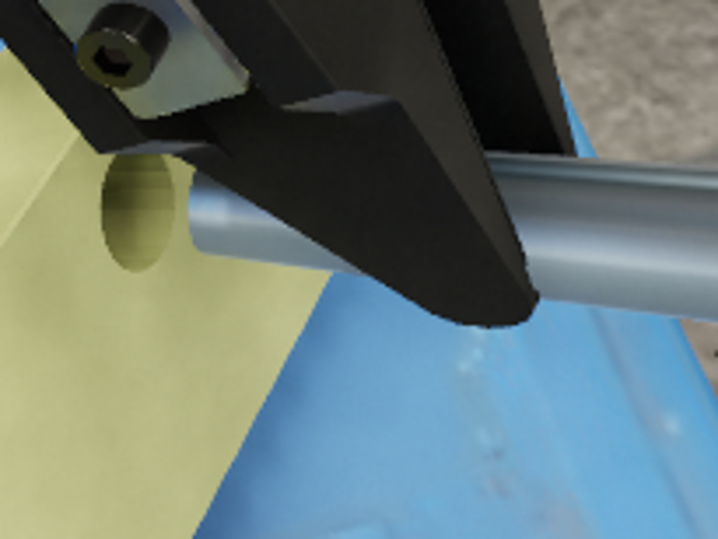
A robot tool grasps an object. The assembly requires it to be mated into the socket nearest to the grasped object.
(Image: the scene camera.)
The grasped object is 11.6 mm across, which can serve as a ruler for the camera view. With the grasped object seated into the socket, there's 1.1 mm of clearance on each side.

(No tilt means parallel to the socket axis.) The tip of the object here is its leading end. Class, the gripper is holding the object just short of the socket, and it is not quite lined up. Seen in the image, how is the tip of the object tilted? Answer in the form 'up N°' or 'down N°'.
up 6.5°

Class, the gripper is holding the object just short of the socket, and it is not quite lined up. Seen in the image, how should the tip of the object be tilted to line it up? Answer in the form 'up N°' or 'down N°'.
down 6.5°

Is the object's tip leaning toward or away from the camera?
It's leaning toward the camera.

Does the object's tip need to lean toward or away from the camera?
It needs to lean away from the camera.

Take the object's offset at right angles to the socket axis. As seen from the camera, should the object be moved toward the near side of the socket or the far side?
far

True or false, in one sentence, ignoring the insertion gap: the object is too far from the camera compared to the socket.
False, it is not too far from the camera.

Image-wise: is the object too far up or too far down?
Too far up
